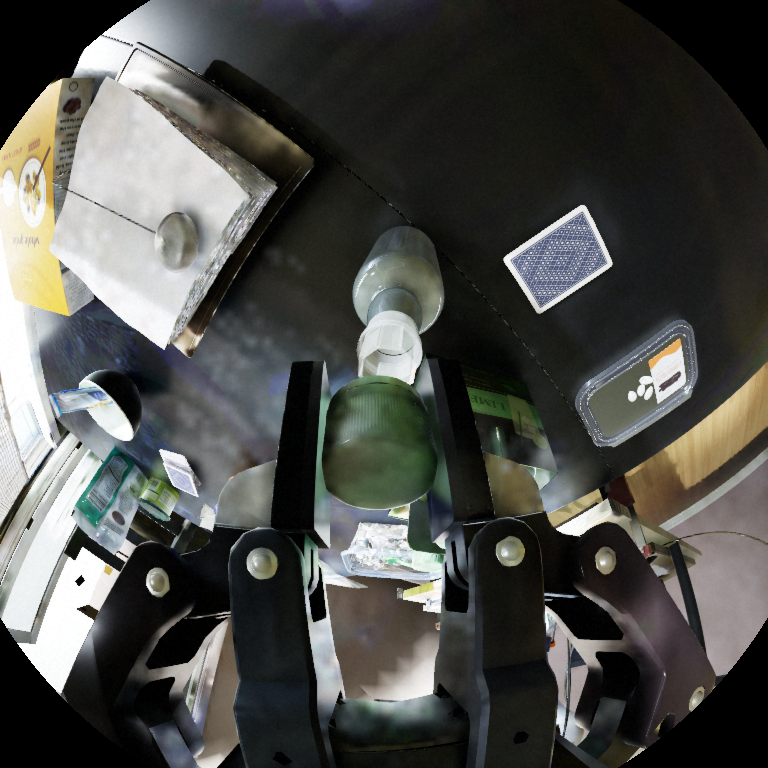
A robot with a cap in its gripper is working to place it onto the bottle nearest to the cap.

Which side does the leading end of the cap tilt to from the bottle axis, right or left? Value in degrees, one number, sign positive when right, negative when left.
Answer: -8

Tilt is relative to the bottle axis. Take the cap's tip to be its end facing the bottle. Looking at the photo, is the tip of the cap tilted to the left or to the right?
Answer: To the left.

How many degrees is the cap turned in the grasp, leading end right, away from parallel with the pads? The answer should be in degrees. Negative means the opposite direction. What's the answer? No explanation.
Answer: +1

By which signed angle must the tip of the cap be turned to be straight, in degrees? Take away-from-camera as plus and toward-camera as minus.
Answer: -6°

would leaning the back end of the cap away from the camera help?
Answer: yes

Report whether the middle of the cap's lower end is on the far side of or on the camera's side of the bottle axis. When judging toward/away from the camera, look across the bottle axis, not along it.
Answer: Camera's side
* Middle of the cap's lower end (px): (376, 417)
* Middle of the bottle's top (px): (386, 370)
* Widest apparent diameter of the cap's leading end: 99 px
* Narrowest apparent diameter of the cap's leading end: 76 px
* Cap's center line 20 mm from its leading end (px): (379, 478)
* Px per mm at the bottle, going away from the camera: 2.4
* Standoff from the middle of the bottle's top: 29.4 mm
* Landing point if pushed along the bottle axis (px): (387, 354)
